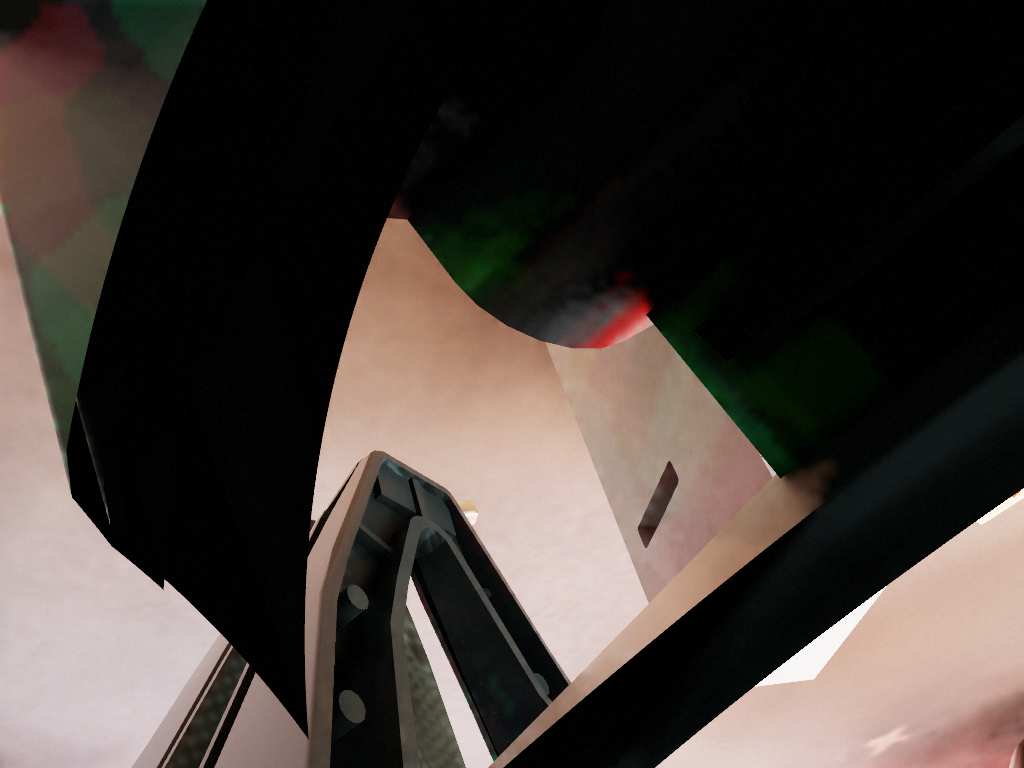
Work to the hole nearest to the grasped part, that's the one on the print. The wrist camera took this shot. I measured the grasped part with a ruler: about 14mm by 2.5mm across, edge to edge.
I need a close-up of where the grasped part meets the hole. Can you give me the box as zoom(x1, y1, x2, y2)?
zoom(420, 310, 730, 620)
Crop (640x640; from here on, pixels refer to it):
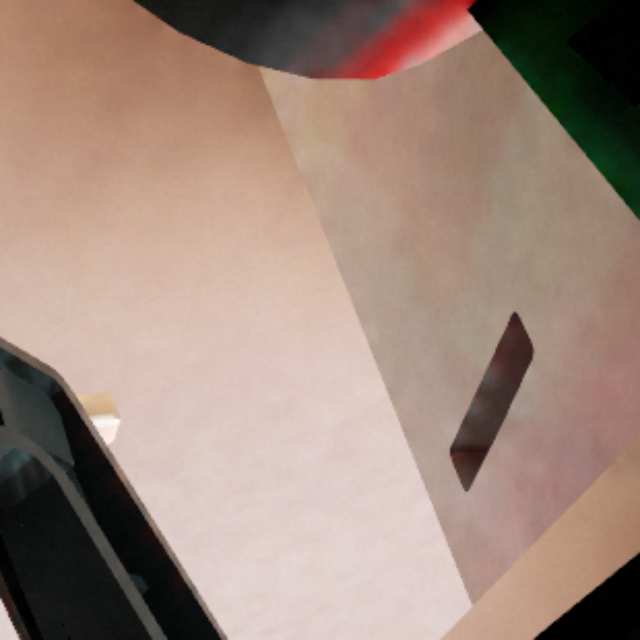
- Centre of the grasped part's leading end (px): (114, 417)
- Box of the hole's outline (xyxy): [450, 316, 533, 486]
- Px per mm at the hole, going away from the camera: 6.5
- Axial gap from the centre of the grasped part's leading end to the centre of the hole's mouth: 28 mm
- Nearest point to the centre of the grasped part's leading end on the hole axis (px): (111, 425)
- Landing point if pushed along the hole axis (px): (494, 397)
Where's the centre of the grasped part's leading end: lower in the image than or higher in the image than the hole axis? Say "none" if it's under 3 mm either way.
none
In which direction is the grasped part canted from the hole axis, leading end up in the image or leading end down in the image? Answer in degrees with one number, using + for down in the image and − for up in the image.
-3.5
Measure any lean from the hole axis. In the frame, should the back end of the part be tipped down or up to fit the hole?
up
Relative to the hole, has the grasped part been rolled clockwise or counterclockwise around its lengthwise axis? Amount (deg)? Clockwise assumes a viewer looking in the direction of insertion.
3.4° clockwise
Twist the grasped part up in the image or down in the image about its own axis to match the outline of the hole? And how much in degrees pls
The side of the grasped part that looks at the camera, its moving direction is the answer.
3.4° up
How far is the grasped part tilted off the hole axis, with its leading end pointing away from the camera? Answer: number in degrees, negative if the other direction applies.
3.2
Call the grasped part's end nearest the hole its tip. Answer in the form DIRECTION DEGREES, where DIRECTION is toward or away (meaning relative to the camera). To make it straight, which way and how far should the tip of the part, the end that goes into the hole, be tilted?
toward 3.2
